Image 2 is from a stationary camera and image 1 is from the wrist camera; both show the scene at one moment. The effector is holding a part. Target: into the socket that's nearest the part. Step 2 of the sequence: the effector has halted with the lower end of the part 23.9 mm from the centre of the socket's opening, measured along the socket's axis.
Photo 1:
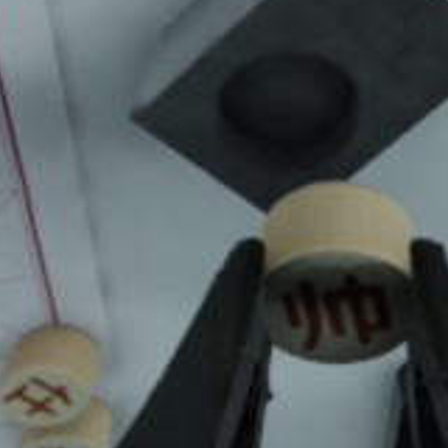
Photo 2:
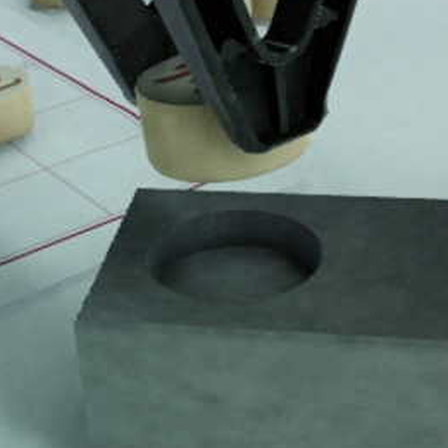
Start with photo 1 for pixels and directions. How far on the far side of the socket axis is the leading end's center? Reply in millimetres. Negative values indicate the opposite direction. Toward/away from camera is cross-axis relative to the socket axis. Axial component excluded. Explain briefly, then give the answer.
Photo 1: leading end at (337, 234), socket at (287, 114)
Photo 2: leading end at (230, 149), socket at (234, 253)
Let g be the gap along the axis, d the offset away from photo 1's camera, and s the offset to the right in photo 1
s ≈ 7.4 mm
In photo 1 it looks 18.9 mm out along the axis: 0.63 g + 0.78 d - 0.04 s = 18.9
In photo 2 it looks 15.6 mm out along the axis: 0.85 g - 0.32 d - 0.41 s = 15.6
Solving: g = 23.9 mm, d = 5.3 mm
Answer: 5.3
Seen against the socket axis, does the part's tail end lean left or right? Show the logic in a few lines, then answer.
Leading end at (337, 234)
10 mm back along its center line: (337, 295)
If it were straight, that would be at (343, 292)
The difference has a component of 6.2 px left
At about 6.82 px/mm, that's 6.2 / 6.82 = 0.9 mm
Its tail end leans asin(0.9 / 10) = 5° that way, so its leading end points right
Answer: Left
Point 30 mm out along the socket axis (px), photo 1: (289, 247)
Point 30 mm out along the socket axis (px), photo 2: (225, 86)
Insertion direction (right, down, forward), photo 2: [0.06, 0.85, 0.52]
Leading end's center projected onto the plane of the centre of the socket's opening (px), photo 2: (237, 283)
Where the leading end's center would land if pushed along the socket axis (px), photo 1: (326, 132)
